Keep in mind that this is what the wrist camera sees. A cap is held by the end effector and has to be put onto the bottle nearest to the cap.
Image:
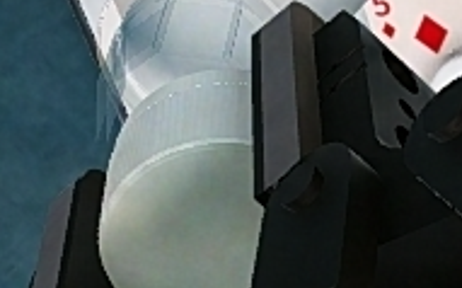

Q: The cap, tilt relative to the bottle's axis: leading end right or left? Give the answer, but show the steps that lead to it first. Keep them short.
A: Leading end at (231, 167)
10 mm back along its center line: (229, 215)
If it were straight, that would be at (221, 216)
The difference has a component of 8.0 px right
At about 8.09 px/mm, that's 8.0 / 8.09 = 1.0 mm
Its back end leans asin(1.0 / 10) = 6° that way, so its leading end points left
=> Left
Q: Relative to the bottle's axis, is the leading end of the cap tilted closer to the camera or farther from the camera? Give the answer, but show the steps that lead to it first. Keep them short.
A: If it were straight, the cap would be seen about 38° from end-on
It's seen about 36° from end-on
Its back end leans 38 - 36 = 2° closer to the camera, so its leading end points farther from the camera
=> Farther
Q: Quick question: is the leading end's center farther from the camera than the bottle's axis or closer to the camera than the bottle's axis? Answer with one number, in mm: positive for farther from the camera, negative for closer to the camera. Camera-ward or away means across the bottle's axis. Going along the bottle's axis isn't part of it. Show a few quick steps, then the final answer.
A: Leading end at (231, 167), bottle at (186, 125)
Gap along the axis ≈ 4.3 mm
Pushed straight on, it lands at (235, 147)
Its miss has a component of 10.3 px farther from the camera
Scale that way ≈ 6.07 px/mm
Offset = 10.3 / 6.07 = 1.7 mm
=> 1.7
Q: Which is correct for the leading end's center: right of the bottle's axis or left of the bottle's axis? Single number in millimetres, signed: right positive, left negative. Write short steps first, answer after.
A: Leading end at (231, 167), bottle at (186, 125)
Gap along the axis ≈ 4.3 mm
Pushed straight on, it lands at (235, 147)
Its miss has a component of 52.4 px right
Scale that way ≈ 7.61 px/mm
Offset = 52.4 / 7.61 = 6.9 mm
=> 6.9
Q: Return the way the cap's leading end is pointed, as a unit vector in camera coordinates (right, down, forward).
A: [-0.01, -0.51, 0.86]
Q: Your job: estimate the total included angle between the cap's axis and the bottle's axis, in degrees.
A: 6°
